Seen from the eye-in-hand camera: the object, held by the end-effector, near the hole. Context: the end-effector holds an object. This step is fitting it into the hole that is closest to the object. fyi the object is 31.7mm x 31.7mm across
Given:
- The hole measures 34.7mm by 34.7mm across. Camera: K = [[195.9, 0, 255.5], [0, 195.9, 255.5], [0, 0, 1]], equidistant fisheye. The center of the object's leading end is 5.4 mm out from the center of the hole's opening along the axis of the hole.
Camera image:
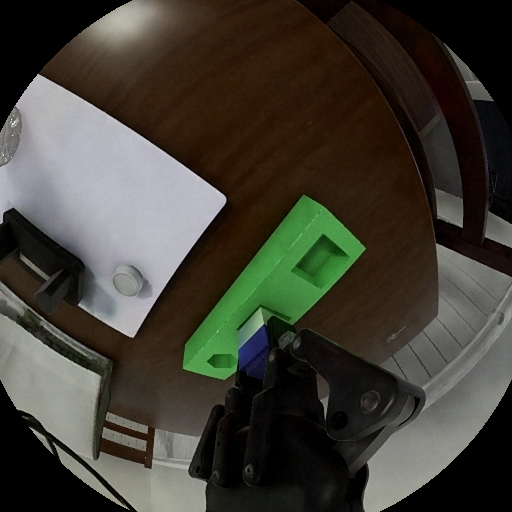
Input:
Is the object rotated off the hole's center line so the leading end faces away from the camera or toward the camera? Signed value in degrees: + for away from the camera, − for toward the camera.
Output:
+8
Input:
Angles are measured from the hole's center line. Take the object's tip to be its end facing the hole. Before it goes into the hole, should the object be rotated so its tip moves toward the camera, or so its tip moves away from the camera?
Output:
It should be rotated so its tip moves toward the camera.
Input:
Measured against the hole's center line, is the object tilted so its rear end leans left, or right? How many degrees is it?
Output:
Left, 1°
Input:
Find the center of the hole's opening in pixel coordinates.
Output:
(264, 324)
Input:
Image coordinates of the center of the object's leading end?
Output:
(264, 327)
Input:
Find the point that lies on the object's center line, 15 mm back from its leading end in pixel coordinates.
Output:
(266, 340)
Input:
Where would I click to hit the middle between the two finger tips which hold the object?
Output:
(266, 338)
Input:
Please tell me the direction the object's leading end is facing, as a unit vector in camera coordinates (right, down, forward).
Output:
[-0.10, -0.36, 0.93]
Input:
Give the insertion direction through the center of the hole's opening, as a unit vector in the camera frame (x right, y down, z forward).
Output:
[-0.14, -0.48, 0.86]
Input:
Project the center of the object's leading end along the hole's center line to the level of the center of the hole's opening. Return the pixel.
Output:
(263, 322)
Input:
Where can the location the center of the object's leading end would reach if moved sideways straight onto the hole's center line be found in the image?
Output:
(265, 329)
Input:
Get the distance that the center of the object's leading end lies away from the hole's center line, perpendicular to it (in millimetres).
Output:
2.3 mm
